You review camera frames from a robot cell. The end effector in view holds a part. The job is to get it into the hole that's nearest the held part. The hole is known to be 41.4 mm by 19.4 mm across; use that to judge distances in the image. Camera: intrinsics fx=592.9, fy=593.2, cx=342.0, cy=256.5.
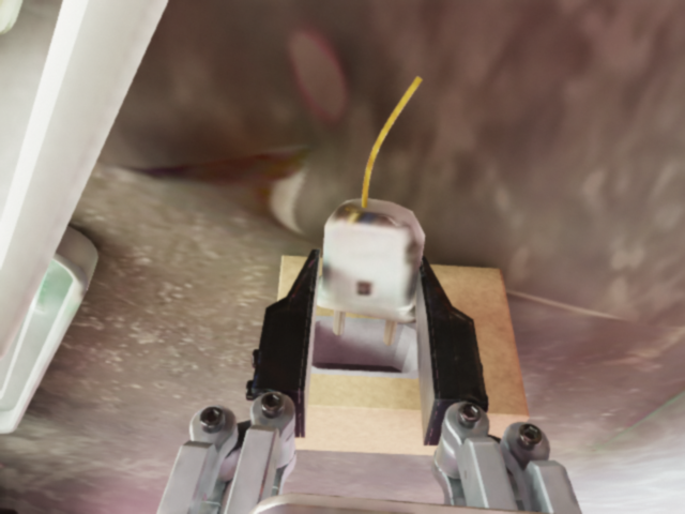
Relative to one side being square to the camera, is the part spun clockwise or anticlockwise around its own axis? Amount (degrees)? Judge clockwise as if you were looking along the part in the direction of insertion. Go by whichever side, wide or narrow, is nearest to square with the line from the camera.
7° clockwise
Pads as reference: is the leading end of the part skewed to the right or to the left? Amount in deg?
1° left
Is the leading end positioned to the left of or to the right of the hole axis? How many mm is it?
0.3 mm left
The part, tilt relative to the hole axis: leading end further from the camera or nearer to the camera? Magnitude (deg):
15° nearer
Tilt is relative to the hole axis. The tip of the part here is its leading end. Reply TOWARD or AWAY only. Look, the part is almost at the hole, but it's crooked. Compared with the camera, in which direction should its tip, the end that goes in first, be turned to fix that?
AWAY
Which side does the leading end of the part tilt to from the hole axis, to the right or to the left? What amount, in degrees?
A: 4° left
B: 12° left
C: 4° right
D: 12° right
C
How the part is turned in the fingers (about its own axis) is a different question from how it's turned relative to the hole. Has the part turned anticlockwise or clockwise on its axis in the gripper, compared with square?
Clockwise
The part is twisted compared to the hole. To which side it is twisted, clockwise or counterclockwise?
Clockwise
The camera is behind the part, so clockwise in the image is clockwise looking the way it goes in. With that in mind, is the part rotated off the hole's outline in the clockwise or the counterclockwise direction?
It's rotated off in the clockwise direction.
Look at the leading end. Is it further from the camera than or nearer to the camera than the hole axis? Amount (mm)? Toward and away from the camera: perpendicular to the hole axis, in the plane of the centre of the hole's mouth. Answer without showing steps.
0.2 mm further
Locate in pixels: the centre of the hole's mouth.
[362, 346]
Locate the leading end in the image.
[363, 338]
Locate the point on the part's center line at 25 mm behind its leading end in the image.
[369, 281]
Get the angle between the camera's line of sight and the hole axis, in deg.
31
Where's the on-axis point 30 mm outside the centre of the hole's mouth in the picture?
[372, 297]
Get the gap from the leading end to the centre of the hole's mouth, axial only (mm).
4.5
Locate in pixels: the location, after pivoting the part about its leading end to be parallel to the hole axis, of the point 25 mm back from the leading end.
[371, 297]
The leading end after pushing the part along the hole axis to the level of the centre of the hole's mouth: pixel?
[361, 345]
